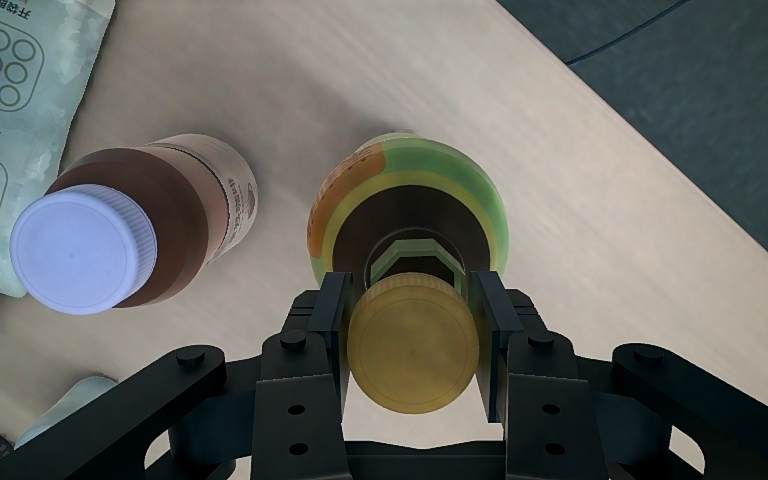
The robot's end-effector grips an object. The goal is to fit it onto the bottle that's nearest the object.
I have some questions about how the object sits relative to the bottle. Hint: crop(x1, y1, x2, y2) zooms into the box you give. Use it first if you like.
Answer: crop(280, 120, 540, 380)
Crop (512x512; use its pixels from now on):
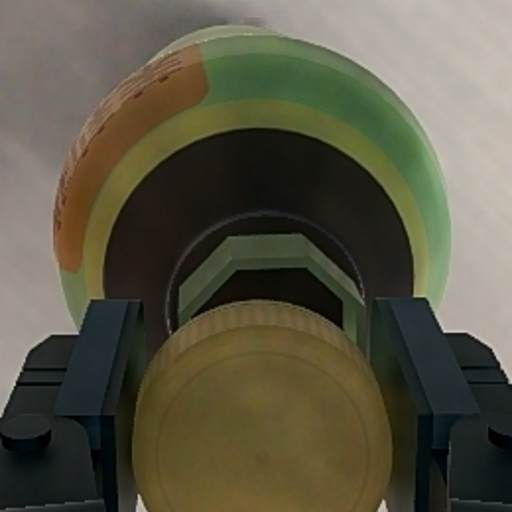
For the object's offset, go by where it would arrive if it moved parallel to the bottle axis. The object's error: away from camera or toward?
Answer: Away from the camera.
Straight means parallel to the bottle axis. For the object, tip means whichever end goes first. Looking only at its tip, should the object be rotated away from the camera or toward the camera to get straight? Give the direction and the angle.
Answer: Toward the camera, 8°
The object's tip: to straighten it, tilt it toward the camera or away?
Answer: Toward, by 8°.
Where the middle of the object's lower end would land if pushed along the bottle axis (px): [256, 405]
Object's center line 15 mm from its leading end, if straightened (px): [265, 469]
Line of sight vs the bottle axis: 19°
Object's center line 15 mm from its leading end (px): [262, 453]
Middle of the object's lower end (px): [259, 420]
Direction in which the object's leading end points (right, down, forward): [0.02, -0.10, 0.99]
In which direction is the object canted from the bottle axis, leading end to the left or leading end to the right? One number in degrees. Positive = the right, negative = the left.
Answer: 0
